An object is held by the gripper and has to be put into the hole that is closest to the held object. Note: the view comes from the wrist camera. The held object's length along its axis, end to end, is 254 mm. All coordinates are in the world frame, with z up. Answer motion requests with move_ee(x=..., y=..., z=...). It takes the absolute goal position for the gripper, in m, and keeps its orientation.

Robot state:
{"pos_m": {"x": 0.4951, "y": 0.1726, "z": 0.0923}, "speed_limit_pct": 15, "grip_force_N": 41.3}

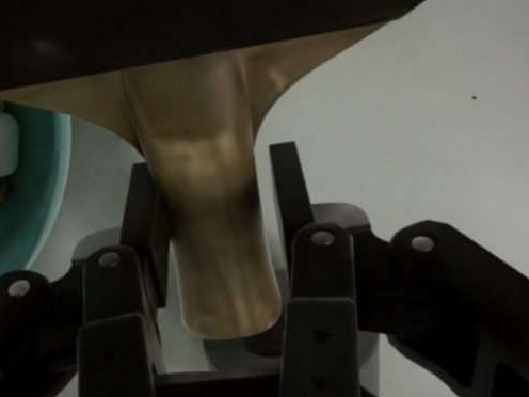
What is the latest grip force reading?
41.3 N

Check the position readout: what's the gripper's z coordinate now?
0.0923 m
